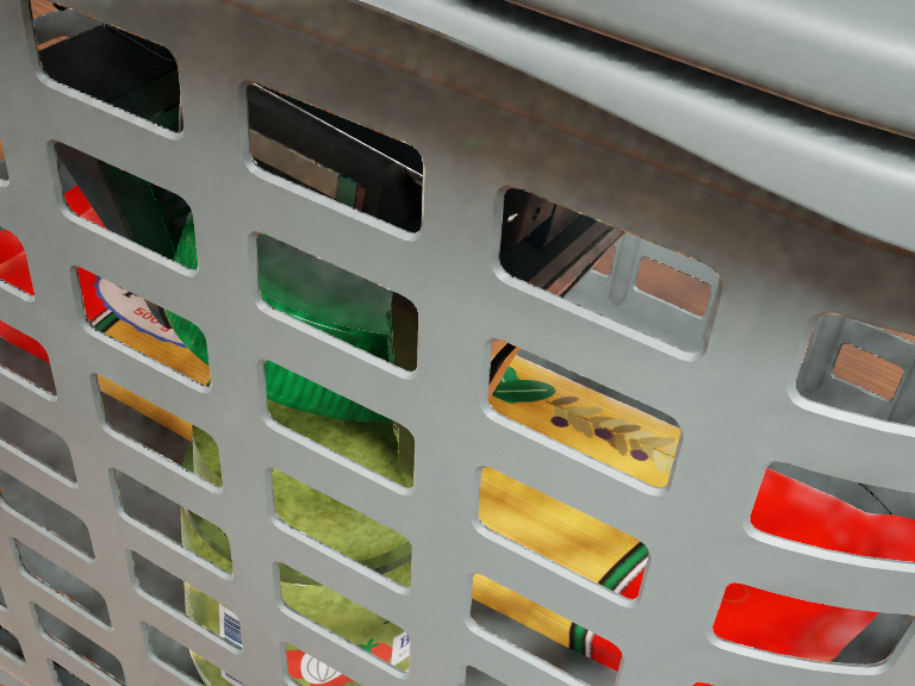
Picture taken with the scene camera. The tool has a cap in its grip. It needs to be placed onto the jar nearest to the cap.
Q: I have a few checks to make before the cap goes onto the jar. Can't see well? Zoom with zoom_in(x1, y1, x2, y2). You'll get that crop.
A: zoom_in(60, 40, 550, 530)
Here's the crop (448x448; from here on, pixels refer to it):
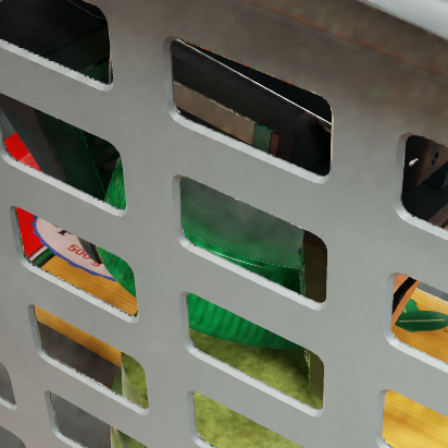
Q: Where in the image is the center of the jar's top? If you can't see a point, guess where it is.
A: [240, 346]
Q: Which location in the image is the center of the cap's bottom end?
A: [230, 267]
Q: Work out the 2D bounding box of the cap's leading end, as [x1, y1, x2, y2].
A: [94, 196, 359, 349]
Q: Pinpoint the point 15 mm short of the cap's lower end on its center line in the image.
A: [249, 214]
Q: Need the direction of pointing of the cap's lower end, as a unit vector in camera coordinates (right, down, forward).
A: [-0.34, 0.83, 0.44]
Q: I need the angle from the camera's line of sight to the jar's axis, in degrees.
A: 48°
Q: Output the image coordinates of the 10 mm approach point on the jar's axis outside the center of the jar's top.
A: [241, 316]
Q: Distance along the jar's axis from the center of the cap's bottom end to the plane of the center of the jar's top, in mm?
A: 23.5 mm
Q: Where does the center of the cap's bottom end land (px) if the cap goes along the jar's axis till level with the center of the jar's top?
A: [228, 339]
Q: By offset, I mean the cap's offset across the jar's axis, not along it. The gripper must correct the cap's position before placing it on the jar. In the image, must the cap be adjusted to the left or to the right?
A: To the right
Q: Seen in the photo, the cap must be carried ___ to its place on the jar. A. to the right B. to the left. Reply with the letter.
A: A
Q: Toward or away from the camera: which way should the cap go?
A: Toward the camera
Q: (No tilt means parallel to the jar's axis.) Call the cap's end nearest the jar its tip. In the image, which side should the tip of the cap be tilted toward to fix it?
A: Right
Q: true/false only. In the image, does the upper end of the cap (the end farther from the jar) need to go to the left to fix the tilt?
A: true
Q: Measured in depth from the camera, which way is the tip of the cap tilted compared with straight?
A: Toward the camera
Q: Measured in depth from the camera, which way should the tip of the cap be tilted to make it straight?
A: Away from the camera
